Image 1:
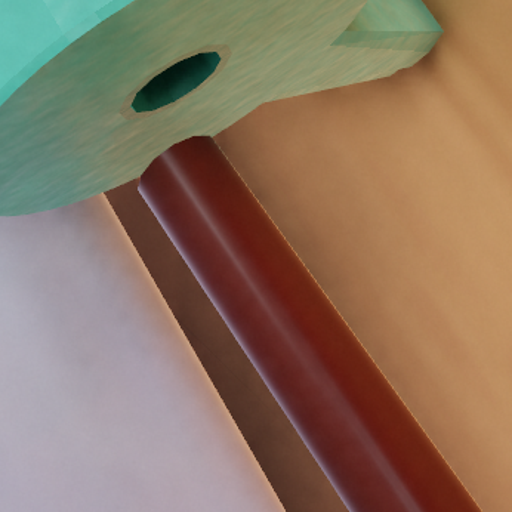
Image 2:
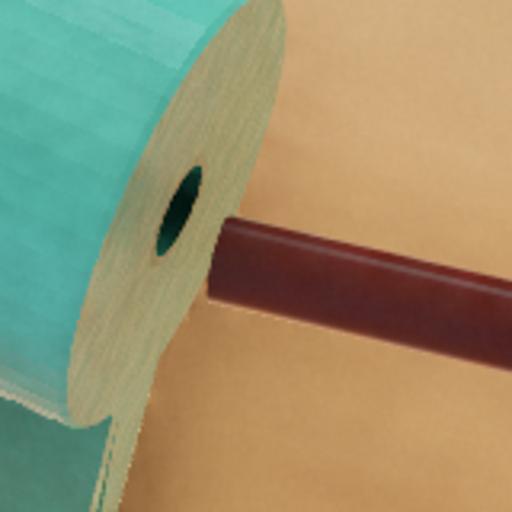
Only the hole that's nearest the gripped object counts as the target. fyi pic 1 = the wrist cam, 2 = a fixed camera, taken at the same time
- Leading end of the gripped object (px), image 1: [177, 165]
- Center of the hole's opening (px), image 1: [176, 82]
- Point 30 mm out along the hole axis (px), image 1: [412, 464]
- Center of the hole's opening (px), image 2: [179, 210]
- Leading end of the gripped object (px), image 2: [219, 258]
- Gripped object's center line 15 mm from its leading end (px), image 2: [418, 304]
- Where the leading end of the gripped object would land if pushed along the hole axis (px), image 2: [159, 231]
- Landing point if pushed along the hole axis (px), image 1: [143, 110]

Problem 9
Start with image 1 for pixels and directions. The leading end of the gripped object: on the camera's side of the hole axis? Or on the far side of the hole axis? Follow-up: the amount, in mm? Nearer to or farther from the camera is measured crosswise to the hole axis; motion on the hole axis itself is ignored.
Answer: 2 mm to the far side

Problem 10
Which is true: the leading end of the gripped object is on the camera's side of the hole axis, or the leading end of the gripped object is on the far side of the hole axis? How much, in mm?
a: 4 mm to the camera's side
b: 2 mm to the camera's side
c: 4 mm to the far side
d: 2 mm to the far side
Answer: d

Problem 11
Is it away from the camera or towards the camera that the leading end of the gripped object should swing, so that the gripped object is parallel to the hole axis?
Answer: Towards

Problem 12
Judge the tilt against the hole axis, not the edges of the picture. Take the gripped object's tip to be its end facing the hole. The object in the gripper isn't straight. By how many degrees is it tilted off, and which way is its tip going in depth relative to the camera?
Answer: 11°, tip away from the camera

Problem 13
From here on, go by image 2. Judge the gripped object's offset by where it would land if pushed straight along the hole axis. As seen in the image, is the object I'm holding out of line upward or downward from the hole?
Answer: downward

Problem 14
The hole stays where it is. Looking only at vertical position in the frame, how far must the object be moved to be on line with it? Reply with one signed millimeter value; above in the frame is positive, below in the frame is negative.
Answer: +2 mm
